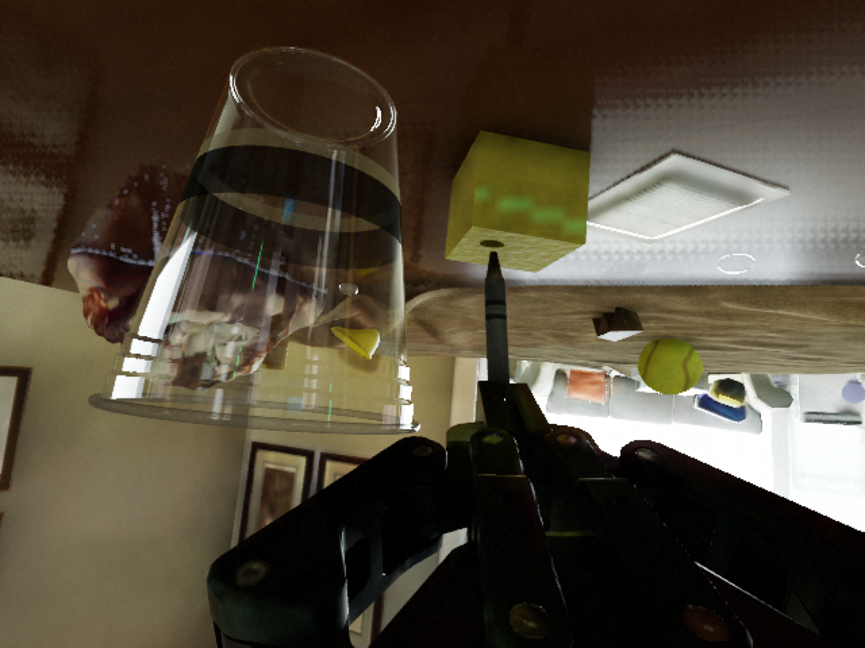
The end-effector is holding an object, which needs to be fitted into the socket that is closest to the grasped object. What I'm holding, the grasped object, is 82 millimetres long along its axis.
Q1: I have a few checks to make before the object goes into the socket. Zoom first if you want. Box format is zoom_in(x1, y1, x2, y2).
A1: zoom_in(430, 200, 570, 340)
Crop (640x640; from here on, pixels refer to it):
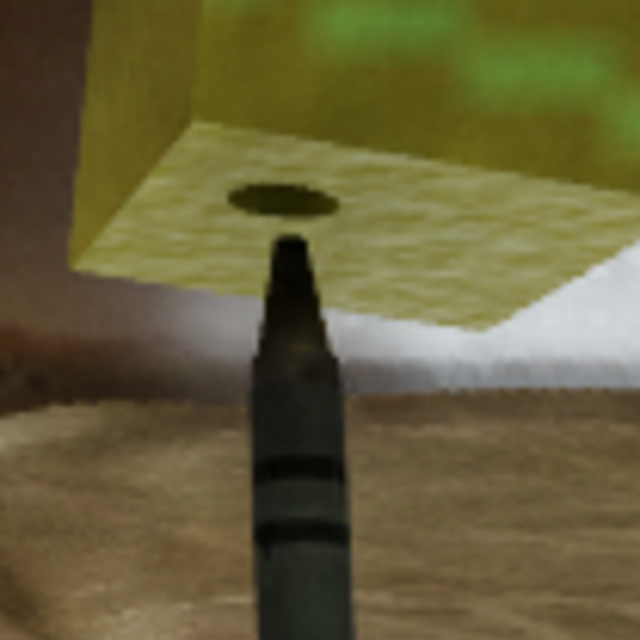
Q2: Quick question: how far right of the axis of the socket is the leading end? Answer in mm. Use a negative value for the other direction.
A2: 1
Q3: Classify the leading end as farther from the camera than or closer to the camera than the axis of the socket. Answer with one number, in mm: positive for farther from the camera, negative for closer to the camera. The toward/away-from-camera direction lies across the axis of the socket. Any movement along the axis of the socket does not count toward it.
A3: 2
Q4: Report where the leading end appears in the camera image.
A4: [289, 234]
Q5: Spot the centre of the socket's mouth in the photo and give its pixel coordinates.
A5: [283, 202]
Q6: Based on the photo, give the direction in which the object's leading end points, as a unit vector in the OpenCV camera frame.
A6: [0.00, -0.95, 0.30]
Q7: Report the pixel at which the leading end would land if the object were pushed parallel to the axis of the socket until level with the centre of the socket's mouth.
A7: [291, 208]
